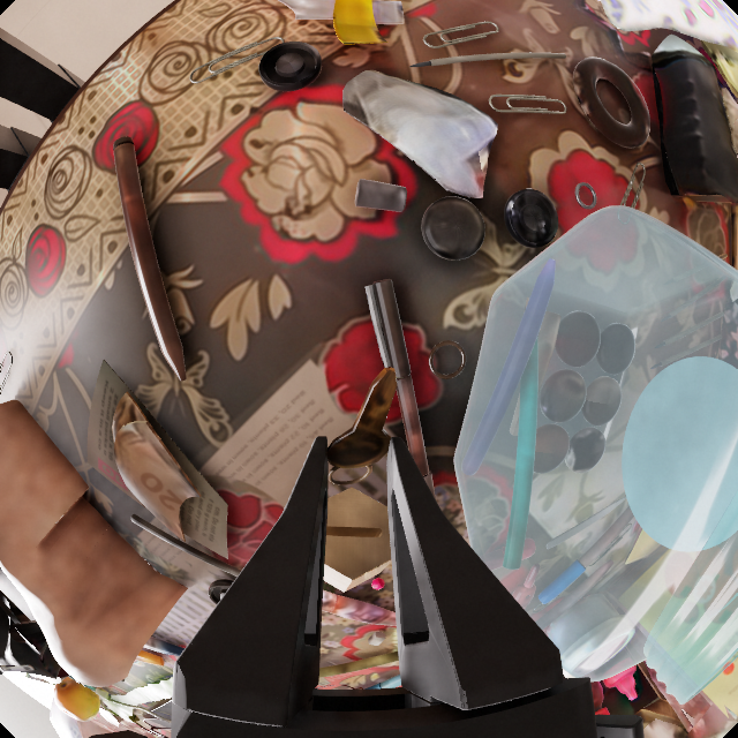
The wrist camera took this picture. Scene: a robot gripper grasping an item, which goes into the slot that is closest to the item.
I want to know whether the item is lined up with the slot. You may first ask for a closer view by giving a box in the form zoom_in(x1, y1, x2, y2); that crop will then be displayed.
zoom_in(240, 290, 500, 550)
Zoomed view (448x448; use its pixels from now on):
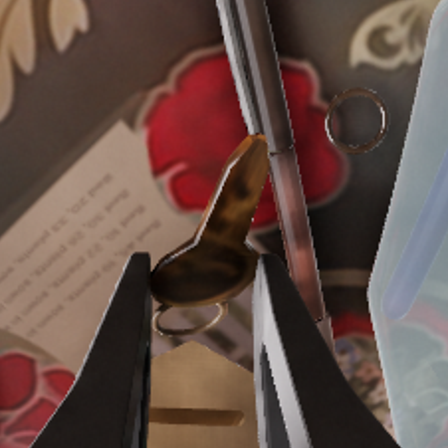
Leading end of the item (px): [181, 334]
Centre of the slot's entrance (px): [193, 416]
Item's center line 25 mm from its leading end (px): [209, 264]
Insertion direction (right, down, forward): [-0.14, 0.68, 0.72]
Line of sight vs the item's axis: 32°
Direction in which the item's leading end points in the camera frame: [-0.24, 0.74, 0.63]
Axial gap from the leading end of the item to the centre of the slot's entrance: 12 mm
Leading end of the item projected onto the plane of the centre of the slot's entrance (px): [177, 356]
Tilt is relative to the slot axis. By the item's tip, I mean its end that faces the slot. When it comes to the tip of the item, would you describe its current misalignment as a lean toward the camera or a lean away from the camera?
Toward
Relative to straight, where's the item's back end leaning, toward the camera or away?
It's leaning away from the camera.
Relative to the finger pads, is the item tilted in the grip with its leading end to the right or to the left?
Left
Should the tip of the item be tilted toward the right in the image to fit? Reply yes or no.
yes
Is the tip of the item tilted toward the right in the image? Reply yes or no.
no
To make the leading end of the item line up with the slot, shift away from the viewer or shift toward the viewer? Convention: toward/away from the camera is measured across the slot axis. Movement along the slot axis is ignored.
Toward
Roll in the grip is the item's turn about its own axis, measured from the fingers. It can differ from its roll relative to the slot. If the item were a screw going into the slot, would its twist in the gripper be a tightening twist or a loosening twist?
It would be a loosening twist of 13 degrees.
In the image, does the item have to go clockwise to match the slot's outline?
Yes.
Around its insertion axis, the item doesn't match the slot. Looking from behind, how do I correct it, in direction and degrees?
Clockwise by 12°
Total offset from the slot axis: 15 mm
